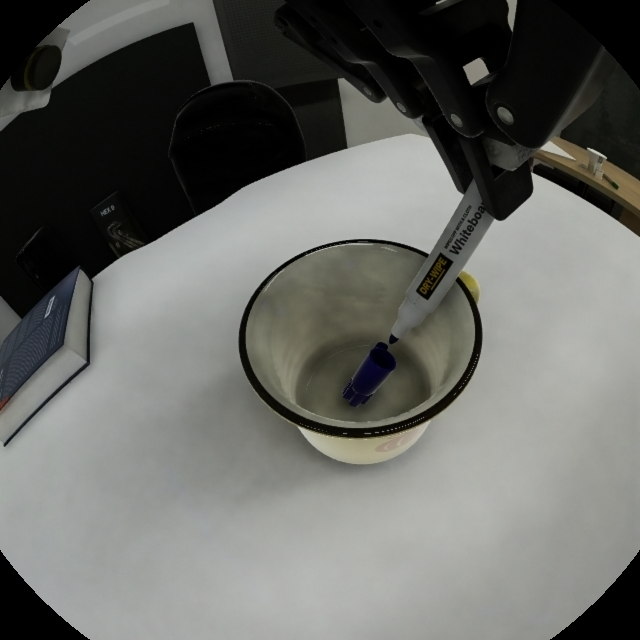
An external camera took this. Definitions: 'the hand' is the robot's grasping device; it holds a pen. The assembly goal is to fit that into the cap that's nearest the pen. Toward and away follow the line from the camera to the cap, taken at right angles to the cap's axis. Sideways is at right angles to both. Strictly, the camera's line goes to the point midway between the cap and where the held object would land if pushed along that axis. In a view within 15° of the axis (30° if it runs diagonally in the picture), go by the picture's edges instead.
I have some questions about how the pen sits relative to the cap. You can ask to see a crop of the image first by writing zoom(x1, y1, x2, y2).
zoom(330, 280, 430, 380)
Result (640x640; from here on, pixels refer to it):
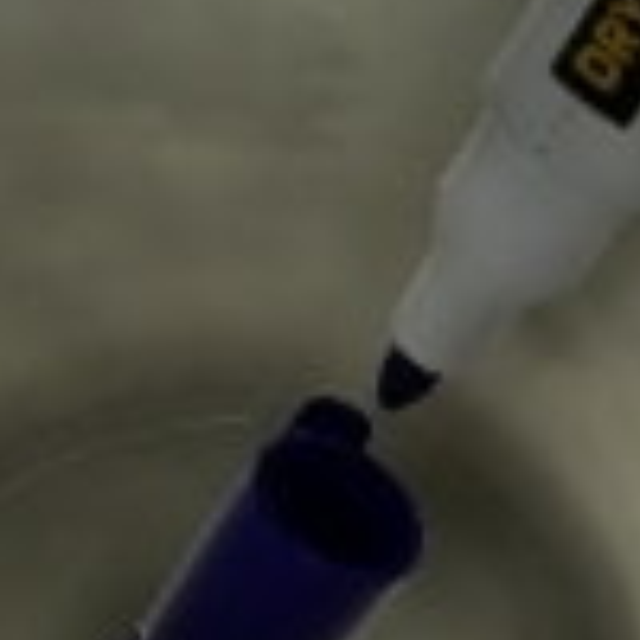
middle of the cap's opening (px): (341,504)
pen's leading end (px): (384,406)
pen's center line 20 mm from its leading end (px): (515,223)
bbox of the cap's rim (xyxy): [268, 441, 411, 569]
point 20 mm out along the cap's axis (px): (467,333)
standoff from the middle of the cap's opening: 8 mm
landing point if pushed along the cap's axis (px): (336,471)
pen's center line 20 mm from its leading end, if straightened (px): (513,222)
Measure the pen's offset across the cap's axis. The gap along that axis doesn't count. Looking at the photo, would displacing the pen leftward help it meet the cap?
No
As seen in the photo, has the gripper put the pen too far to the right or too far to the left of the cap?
It has put it too far to the left.
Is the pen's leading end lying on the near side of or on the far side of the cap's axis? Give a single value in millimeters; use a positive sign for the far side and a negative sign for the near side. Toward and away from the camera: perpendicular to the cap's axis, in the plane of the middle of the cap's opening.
3
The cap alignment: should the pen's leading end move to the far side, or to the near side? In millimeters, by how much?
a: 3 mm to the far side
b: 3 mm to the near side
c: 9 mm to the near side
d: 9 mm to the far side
b
